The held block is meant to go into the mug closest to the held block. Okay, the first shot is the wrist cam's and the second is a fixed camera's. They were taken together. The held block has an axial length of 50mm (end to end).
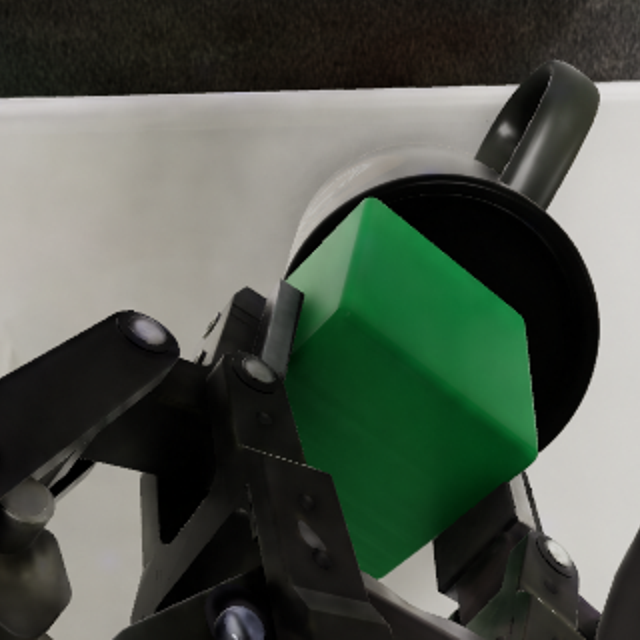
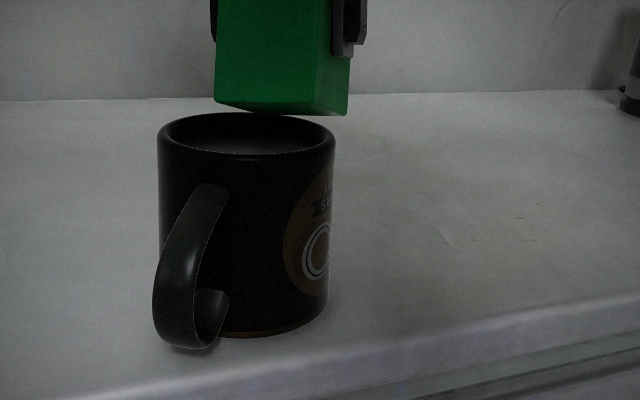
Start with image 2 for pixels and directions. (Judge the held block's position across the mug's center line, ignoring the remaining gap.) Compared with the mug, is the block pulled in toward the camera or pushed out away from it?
Pulled in
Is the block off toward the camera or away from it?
toward
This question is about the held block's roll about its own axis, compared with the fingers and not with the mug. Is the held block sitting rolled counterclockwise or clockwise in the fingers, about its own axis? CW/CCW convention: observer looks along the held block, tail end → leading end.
clockwise
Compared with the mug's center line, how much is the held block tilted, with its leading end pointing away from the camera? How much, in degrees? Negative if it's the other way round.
-19
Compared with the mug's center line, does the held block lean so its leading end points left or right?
left
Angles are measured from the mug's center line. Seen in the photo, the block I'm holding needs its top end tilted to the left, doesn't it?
Yes
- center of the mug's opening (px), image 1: [439, 340]
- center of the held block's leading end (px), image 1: [383, 320]
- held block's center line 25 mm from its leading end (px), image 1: [373, 383]
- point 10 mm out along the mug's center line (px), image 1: [442, 352]
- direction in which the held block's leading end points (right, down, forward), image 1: [0.05, -0.47, 0.88]
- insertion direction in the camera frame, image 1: [-0.07, -0.18, 0.98]
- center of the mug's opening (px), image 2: [247, 130]
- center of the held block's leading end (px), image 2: [283, 109]
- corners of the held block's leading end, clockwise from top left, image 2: [211, 102], [312, 103], [347, 116], [259, 114]
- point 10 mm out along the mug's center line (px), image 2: [248, 110]
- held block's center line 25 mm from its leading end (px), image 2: [286, 57]
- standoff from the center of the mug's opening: 12.3 mm
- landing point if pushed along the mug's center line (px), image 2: [282, 134]
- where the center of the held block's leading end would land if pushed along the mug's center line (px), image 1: [382, 307]
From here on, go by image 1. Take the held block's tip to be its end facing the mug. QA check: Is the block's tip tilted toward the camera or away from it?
The tip is tilted 16° toward the camera.
